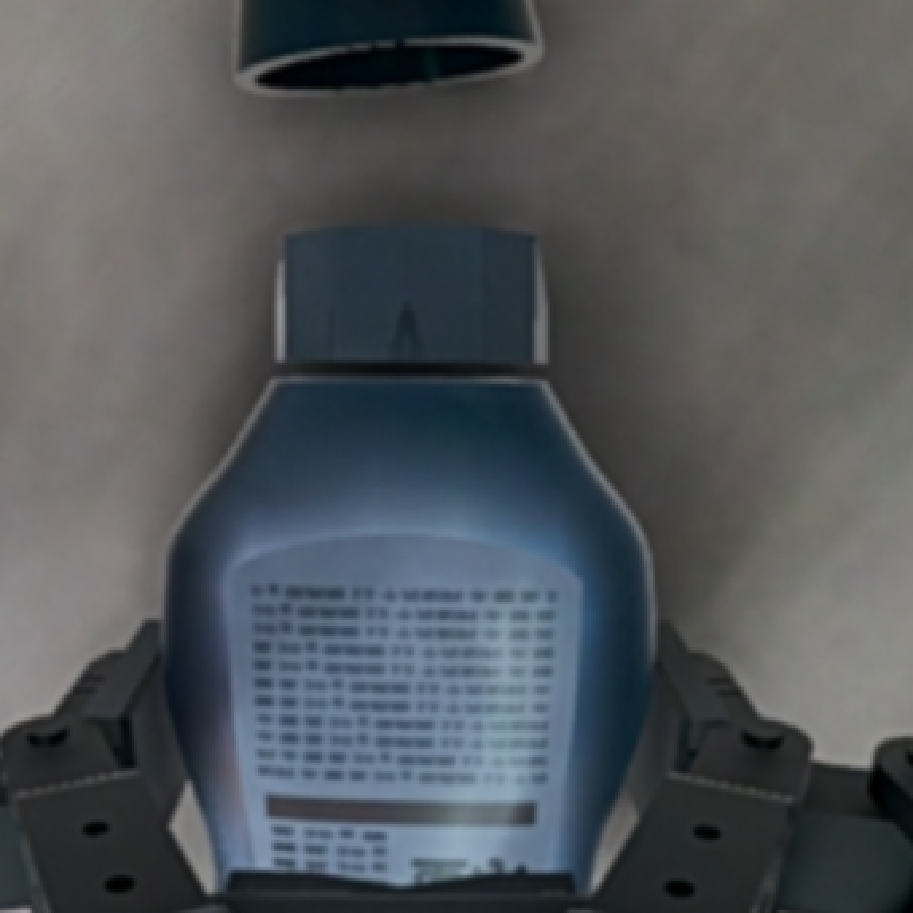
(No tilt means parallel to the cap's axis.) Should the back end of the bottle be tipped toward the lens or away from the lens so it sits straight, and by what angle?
Away from the lens, 8°

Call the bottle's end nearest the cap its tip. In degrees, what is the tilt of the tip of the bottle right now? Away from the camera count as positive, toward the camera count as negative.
+8°

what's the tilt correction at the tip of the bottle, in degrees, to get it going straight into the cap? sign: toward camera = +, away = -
+8°

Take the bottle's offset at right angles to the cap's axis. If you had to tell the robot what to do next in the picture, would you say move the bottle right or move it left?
I'd say move it left.

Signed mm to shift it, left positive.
0.6 mm

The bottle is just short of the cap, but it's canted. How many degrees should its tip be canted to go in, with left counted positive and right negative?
+6°

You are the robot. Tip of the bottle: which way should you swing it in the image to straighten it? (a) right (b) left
b
